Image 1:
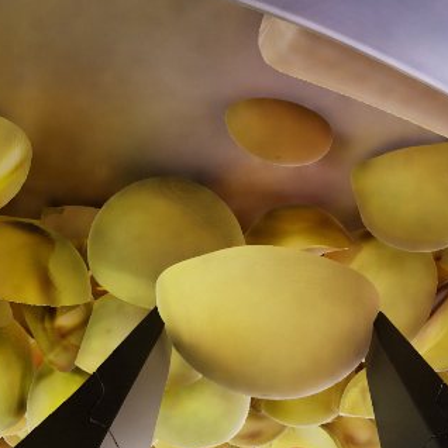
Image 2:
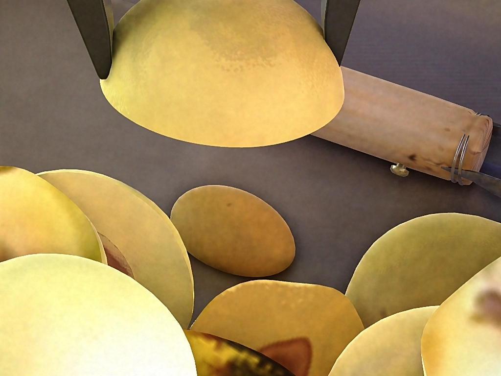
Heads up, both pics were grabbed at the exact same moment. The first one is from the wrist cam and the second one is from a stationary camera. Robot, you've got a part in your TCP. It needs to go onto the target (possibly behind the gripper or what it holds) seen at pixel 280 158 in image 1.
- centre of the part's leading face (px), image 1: (271, 301)
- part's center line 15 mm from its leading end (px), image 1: (271, 348)
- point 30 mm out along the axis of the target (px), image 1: (282, 242)
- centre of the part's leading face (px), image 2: (220, 86)
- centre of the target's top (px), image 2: (231, 207)
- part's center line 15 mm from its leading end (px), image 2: (220, 39)
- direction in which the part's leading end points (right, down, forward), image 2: [0.00, 0.82, 0.58]
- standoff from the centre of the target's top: 48.8 mm
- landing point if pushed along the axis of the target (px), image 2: (219, 206)
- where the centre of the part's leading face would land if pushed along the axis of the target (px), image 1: (268, 158)
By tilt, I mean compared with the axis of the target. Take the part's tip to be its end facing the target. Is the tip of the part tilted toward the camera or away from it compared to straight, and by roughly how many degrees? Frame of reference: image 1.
Away from the camera, 11.4°
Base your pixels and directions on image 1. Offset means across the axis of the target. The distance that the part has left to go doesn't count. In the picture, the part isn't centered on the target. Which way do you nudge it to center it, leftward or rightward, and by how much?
Rightward, 3.7 mm
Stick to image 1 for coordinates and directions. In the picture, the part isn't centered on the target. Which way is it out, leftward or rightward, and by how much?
Leftward, 3.7 mm
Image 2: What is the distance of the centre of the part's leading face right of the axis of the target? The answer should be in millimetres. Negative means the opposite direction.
-3.7
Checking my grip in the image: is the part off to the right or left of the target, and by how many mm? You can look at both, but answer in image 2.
Left, 3.7 mm
